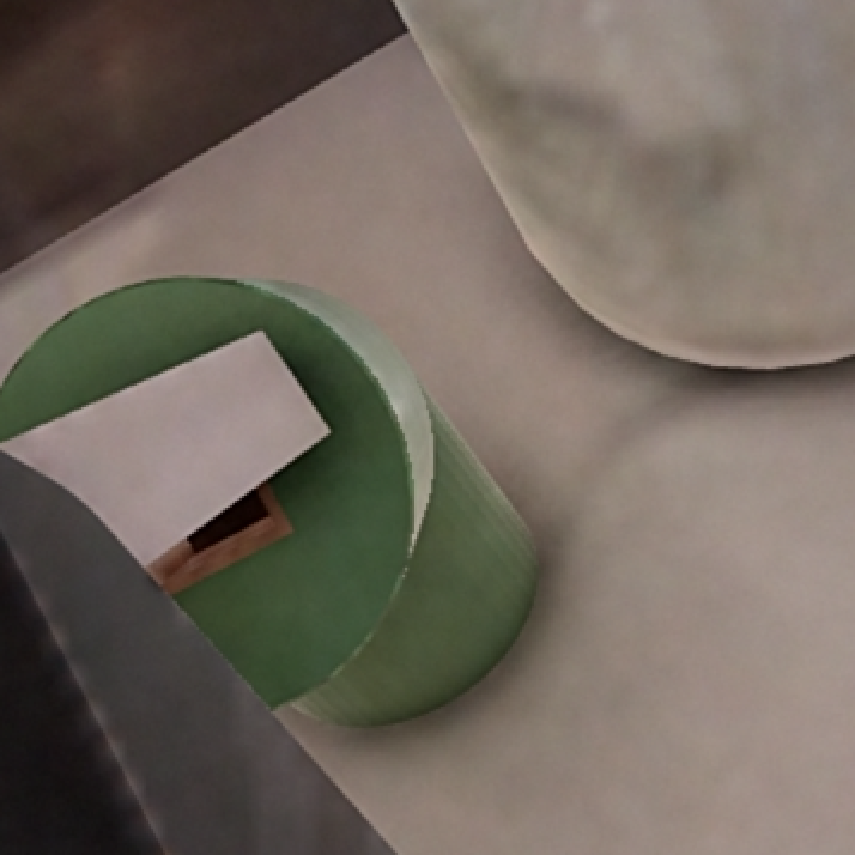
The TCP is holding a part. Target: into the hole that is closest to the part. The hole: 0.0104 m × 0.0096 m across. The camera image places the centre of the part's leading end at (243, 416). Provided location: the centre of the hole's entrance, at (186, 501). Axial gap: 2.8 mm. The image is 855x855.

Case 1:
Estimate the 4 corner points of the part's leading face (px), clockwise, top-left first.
(159, 401), (261, 330), (330, 431), (226, 500)

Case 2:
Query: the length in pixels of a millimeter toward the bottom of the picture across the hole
13.0

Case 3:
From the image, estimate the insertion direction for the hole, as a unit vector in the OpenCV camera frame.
[0.20, -0.02, 0.98]

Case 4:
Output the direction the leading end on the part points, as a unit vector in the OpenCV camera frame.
[0.33, -0.11, 0.94]

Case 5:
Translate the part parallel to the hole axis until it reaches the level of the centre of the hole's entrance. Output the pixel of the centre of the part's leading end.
(248, 413)

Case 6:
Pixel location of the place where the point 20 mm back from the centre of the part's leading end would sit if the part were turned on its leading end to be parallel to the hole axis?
(201, 437)

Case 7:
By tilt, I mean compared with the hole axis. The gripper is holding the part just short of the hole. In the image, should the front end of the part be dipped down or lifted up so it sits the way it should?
down

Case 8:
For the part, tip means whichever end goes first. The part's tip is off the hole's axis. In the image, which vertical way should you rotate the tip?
Down

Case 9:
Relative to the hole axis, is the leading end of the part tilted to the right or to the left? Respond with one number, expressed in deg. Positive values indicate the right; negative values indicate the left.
8

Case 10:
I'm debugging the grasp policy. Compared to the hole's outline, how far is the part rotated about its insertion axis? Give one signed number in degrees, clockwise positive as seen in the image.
-6°

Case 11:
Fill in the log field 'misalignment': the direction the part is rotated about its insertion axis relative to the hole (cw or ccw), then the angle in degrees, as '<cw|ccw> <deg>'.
ccw 6

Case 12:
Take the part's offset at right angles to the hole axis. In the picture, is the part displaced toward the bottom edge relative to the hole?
No
